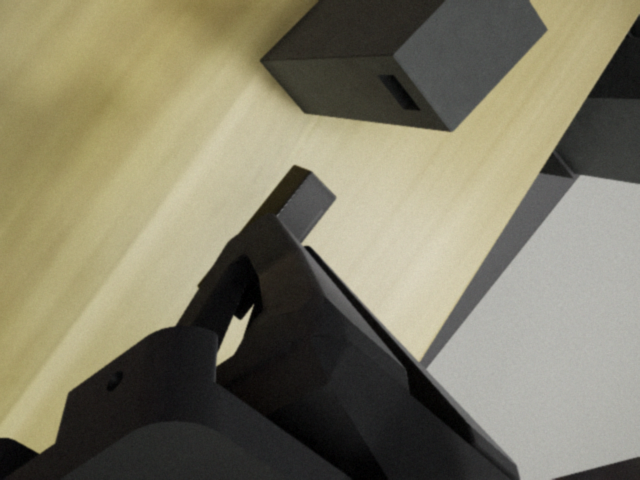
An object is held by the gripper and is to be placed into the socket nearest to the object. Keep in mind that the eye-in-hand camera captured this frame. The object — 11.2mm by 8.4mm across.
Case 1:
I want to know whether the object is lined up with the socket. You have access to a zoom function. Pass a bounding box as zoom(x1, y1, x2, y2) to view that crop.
zoom(240, 60, 460, 280)
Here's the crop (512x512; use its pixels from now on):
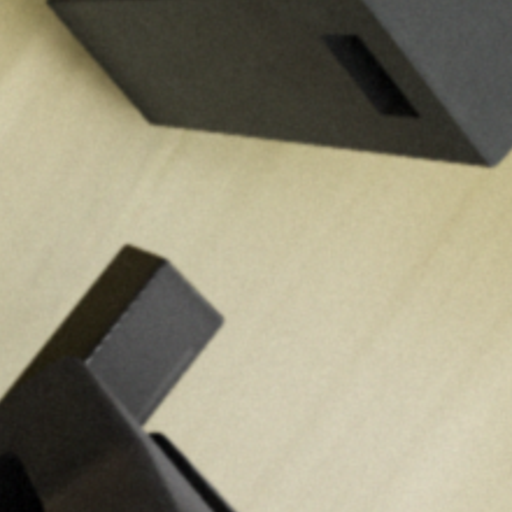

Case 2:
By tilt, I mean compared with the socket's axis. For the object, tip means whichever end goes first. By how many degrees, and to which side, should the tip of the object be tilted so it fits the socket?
5° to the right

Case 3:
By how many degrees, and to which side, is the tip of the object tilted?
5° to the left

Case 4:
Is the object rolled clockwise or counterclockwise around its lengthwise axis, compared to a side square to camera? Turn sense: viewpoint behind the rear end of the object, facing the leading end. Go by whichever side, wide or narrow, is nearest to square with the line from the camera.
clockwise

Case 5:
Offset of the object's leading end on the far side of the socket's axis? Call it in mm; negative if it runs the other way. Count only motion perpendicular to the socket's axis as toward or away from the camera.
2.7

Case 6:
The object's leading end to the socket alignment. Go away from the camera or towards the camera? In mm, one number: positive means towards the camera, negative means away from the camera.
2.7

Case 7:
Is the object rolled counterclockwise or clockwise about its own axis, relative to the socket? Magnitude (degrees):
clockwise, 11 degrees

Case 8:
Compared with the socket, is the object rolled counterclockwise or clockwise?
clockwise

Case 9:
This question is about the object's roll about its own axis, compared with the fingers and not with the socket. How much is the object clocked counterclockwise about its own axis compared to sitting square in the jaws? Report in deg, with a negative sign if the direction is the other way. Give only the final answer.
-6

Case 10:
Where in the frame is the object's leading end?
(176, 281)

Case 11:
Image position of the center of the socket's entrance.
(369, 75)

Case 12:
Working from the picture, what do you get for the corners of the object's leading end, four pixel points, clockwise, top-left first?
(124, 240), (166, 256), (228, 321), (186, 303)

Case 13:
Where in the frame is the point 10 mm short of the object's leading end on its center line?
(119, 353)

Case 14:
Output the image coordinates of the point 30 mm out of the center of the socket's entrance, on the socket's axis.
(180, 273)

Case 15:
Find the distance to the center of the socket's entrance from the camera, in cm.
19.8 cm

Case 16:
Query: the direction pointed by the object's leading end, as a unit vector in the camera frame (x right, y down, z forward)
[0.61, -0.78, 0.14]

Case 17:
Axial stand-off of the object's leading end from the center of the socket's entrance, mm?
30.3 mm

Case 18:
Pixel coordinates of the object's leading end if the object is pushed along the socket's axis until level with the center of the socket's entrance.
(365, 83)
